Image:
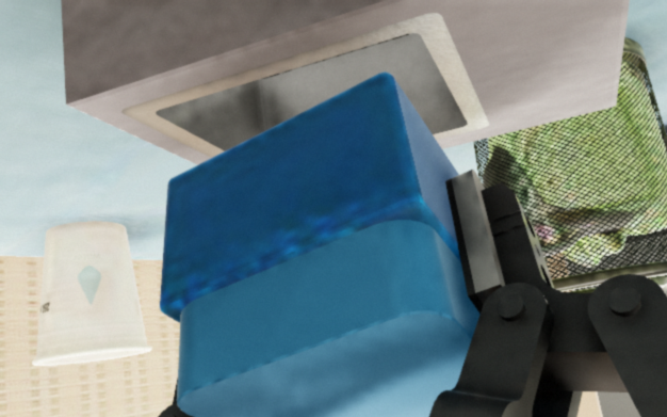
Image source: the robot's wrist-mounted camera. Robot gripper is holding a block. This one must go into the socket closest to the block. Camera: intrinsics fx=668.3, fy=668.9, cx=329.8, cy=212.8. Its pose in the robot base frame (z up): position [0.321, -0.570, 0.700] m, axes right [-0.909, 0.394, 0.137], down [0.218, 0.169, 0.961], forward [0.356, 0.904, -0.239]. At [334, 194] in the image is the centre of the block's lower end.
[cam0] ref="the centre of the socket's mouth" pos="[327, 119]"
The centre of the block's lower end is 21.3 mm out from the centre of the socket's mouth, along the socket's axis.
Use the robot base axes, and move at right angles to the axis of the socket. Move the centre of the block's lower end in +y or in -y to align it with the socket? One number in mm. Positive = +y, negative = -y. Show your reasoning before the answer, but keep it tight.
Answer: Move right ≈ 1.1 mm, along [-0.94, 0.35, 0.00]
Move away from the camera ≈ -0.5 mm, along [0.35, 0.94, 0.00]
y: 1.1 × 0.35 + -0.5 × 0.94 = -0.1 mm
Answer: -0.1

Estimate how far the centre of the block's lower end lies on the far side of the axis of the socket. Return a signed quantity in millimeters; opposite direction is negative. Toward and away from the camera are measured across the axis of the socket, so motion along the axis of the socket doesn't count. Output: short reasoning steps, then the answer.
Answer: Leading end at [334, 194], socket at [327, 119]
Gap along the axis ≈ 21.3 mm
Pushed straight in, it lands at [323, 120]
Its miss has a component of 0.7 px away from the camera
Scale that way ≈ 1.36 px/mm
Offset = 0.7 / 1.36 = 0.5 mm
Answer: 0.5

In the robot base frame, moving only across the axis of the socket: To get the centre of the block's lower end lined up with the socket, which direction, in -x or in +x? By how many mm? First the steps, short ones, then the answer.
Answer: Move right ≈ 1.1 mm, along [-0.94, 0.35, 0.00]
Move away from the camera ≈ -0.5 mm, along [0.35, 0.94, 0.00]
x: 1.1 × -0.94 + -0.5 × 0.35 = -1.2 mm
Answer: 1.2 mm -x

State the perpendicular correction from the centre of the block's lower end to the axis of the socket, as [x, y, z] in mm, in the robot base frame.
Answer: [-1.2, -0.1, 0.0]

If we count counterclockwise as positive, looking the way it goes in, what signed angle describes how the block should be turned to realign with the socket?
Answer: -6°

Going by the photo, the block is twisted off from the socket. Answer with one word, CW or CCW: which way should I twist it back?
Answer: CW

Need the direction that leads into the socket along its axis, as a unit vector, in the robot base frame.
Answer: [0.00, 0.00, -1.00]

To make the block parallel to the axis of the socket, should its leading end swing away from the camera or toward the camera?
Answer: Toward

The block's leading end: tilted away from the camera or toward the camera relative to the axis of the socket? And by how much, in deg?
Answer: 24 deg away

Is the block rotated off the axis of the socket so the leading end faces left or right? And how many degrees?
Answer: 0 deg
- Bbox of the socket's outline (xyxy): [151, 30, 468, 175]
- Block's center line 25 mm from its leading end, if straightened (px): [347, 286]
